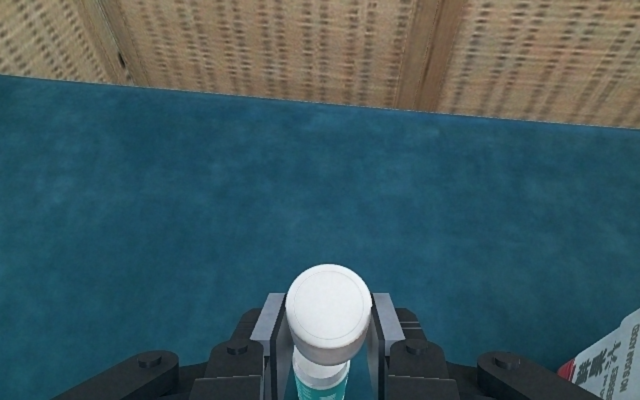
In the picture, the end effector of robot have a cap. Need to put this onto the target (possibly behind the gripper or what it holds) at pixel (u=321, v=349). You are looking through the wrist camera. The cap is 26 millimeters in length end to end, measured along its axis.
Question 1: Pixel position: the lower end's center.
(328, 327)
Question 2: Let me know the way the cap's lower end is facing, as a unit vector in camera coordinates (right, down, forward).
[0.02, 0.49, 0.87]
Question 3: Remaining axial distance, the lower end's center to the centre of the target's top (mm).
34.8 mm
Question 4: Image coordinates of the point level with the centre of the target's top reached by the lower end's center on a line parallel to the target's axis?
(327, 356)
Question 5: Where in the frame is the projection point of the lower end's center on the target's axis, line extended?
(320, 320)
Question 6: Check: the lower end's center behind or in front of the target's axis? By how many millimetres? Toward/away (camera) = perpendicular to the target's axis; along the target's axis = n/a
2.4 mm in front
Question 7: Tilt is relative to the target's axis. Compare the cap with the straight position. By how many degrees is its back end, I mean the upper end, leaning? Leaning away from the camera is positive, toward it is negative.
-4°
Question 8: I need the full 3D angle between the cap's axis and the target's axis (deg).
4
